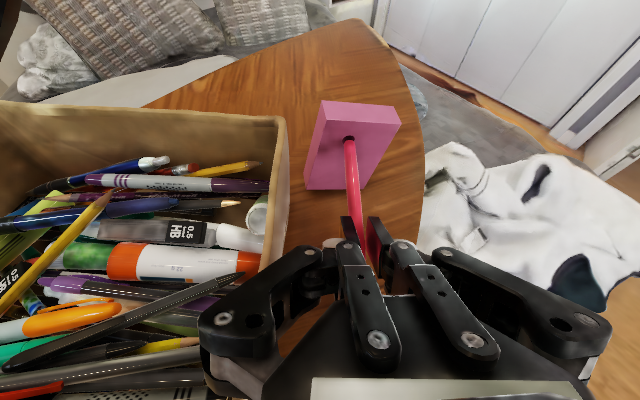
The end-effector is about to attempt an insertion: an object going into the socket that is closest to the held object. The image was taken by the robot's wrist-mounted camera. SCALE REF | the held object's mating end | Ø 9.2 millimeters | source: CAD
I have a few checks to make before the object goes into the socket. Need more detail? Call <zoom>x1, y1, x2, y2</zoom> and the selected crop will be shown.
<zoom>280, 80, 380, 180</zoom>
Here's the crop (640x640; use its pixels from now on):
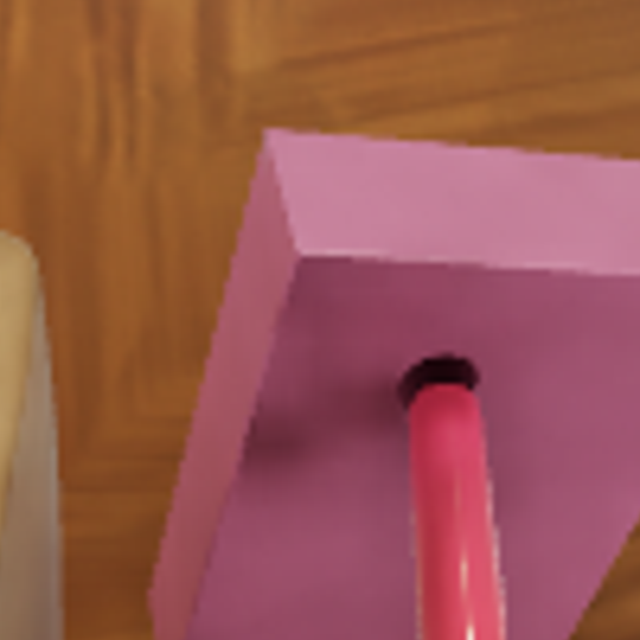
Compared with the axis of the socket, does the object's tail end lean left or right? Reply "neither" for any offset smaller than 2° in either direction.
left
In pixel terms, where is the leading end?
(443, 399)
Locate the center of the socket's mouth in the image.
(437, 384)
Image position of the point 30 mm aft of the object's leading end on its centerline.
(458, 590)
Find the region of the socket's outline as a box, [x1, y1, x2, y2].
[397, 354, 478, 413]
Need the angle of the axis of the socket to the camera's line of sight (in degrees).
47°
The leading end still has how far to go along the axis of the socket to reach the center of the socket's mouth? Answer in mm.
2.5 mm
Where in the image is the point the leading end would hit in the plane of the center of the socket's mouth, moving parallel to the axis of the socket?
(438, 384)
